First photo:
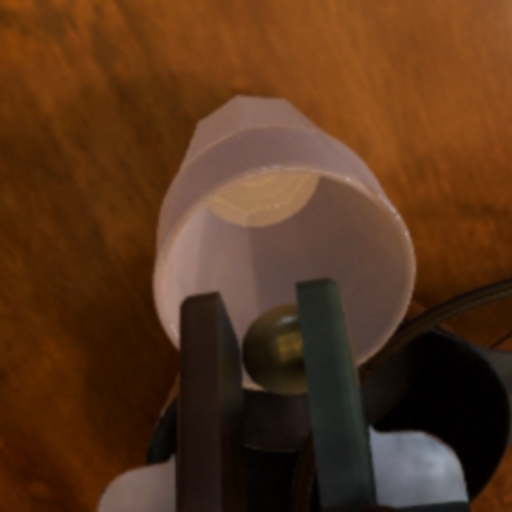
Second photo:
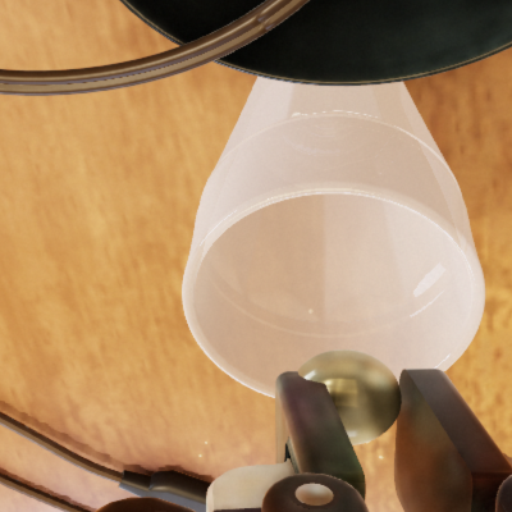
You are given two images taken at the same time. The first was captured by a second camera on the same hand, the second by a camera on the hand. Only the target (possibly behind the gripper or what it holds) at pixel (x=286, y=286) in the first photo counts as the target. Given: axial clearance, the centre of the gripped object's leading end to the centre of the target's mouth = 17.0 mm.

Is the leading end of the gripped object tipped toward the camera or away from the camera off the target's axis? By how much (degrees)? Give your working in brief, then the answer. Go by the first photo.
If it were straight, the gripped object would be seen about 35° from end-on
It's seen about 38° from end-on
Its tail end leans 38 - 35 = 3° away from the camera, so its leading end points toward the camera
Answer: 3° toward
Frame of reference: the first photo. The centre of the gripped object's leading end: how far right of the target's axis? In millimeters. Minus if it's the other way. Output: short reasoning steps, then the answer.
Leading end at (287, 337), target at (286, 286)
Gap along the axis ≈ 17.0 mm
Pushed straight in, it lands at (275, 287)
Its miss has a component of 10.2 px left
Scale that way ≈ 5.21 px/mm
Offset = 10.2 / 5.21 = 2.0 mm
Answer: -2.0
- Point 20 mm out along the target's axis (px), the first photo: (301, 346)
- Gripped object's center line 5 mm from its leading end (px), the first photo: (292, 355)
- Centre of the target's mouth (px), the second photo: (331, 306)
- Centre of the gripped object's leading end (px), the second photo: (344, 382)
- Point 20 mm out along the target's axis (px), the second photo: (332, 394)
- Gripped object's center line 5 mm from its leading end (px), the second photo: (344, 405)
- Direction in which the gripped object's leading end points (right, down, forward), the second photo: [0.13, -0.57, 0.81]
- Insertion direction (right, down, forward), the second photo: [0.11, -0.61, 0.79]
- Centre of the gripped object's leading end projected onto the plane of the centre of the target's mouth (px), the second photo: (342, 308)
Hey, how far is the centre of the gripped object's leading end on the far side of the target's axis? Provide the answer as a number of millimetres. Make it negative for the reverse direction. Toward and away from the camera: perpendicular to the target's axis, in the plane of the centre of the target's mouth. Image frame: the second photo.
0.6
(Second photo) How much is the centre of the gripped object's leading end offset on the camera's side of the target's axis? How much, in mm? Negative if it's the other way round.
-0.6
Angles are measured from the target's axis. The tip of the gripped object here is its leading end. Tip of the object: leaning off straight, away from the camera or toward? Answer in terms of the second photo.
Away
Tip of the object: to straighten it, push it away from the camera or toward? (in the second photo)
Toward
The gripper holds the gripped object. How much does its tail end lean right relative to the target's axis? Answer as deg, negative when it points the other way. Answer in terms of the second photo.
-1
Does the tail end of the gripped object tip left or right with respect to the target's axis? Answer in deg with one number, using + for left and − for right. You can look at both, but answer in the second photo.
1
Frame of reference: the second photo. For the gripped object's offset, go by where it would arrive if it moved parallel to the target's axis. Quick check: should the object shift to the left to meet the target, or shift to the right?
It should shift to the left.
